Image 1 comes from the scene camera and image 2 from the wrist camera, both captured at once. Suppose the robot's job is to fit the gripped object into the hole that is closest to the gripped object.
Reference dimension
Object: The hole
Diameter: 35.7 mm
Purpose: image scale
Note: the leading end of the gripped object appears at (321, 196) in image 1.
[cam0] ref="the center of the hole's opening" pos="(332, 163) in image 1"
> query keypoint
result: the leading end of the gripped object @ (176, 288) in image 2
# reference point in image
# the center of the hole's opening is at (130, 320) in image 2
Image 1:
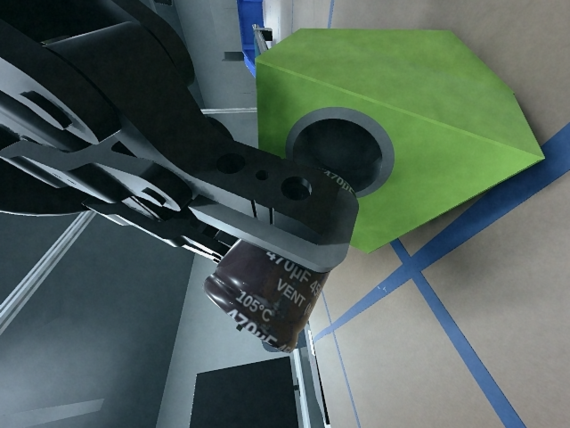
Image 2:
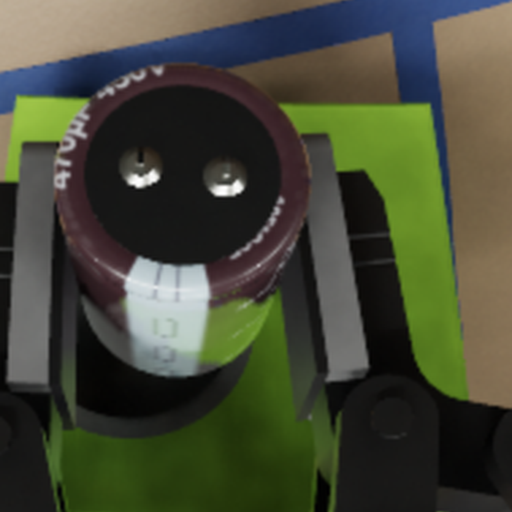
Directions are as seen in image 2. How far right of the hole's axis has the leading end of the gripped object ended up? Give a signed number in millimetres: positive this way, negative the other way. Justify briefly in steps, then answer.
Leading end at (176, 288), hole at (130, 320)
Gap along the axis ≈ 11.9 mm
Pushed straight in, it lands at (175, 313)
Its miss has a component of 45.6 px right
Scale that way ≈ 5.79 px/mm
Offset = 45.6 / 5.79 = 7.9 mm
So: 7.9
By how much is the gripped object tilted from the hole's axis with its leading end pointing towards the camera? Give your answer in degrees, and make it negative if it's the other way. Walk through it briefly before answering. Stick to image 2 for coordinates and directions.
If it were straight, the gripped object would be seen about 23° from end-on
It's seen about 16° from end-on
Its back end leans 23 - 16 = 7° closer to the camera, so its leading end points farther from the camera
So: -7
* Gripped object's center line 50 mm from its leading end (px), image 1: (245, 316)
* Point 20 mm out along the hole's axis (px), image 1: (316, 199)
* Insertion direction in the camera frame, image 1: [0.42, -0.77, 0.48]
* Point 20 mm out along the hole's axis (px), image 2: (126, 276)
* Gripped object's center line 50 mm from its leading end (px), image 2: (182, 172)
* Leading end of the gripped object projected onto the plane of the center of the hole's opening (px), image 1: (330, 177)
